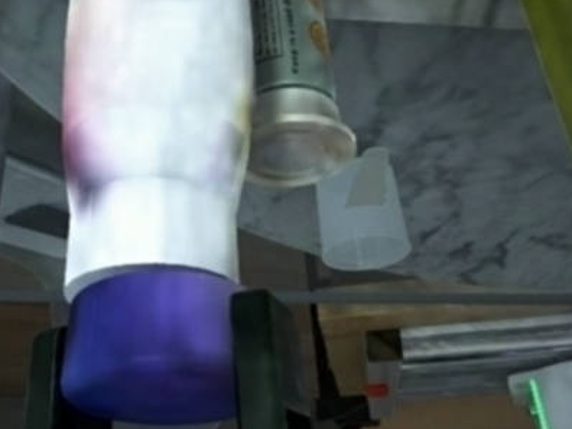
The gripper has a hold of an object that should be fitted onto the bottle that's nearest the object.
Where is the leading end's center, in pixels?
(167, 311)
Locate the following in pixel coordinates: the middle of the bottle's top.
(152, 296)
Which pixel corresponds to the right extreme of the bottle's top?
(239, 295)
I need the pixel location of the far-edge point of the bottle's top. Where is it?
(153, 322)
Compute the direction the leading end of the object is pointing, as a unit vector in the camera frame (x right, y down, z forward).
[0.00, -0.83, 0.56]
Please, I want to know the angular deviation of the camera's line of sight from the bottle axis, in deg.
71
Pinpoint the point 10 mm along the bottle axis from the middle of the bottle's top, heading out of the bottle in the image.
(152, 344)
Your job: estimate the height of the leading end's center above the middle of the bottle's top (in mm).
3.2
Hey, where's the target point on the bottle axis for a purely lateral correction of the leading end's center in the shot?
(152, 311)
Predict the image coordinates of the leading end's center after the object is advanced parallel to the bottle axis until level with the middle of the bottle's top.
(167, 297)
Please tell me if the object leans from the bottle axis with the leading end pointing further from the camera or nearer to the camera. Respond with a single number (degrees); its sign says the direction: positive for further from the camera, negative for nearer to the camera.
5
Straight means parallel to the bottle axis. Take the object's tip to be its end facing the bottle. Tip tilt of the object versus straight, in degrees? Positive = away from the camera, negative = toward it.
+5°
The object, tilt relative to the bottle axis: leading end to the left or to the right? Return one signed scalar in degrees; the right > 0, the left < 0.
2
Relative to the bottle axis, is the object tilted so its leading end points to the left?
No
